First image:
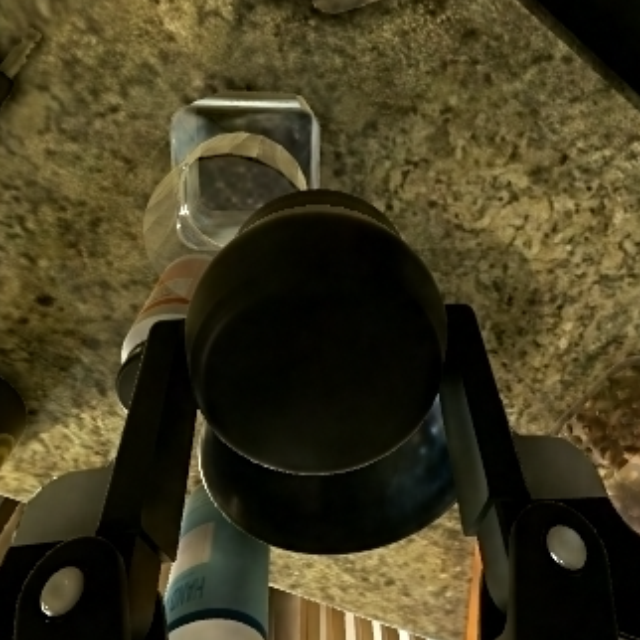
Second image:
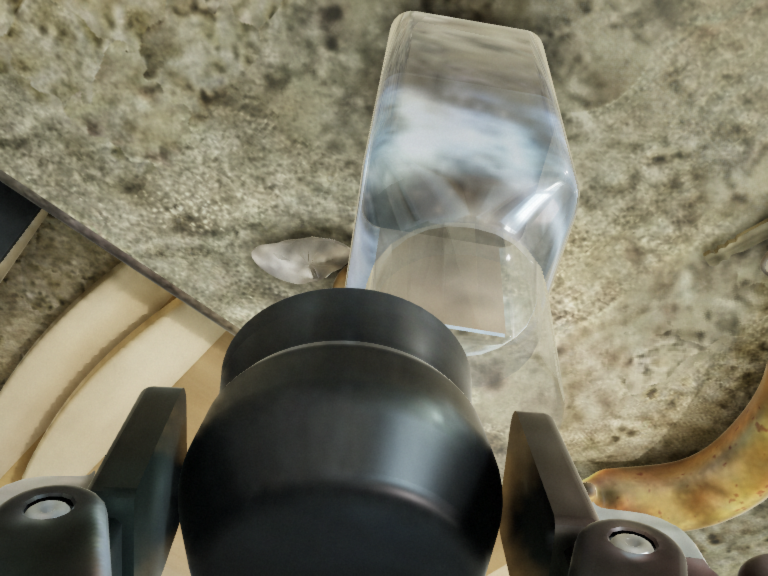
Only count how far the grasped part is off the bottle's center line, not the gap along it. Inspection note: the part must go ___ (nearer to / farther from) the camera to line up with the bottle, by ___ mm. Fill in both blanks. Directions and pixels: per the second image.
Farther from, 11.1 mm
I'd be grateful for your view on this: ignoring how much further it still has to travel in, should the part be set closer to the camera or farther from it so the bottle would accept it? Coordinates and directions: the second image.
farther
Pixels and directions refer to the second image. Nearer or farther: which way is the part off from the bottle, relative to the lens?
Nearer
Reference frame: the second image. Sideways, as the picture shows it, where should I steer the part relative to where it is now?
Further right
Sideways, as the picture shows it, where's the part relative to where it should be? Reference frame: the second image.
Too far left
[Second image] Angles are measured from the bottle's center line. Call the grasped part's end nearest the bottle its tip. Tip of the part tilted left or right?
Left
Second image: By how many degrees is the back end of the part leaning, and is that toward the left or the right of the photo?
4.4°, toward the right.
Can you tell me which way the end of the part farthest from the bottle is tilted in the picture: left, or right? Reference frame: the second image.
Right
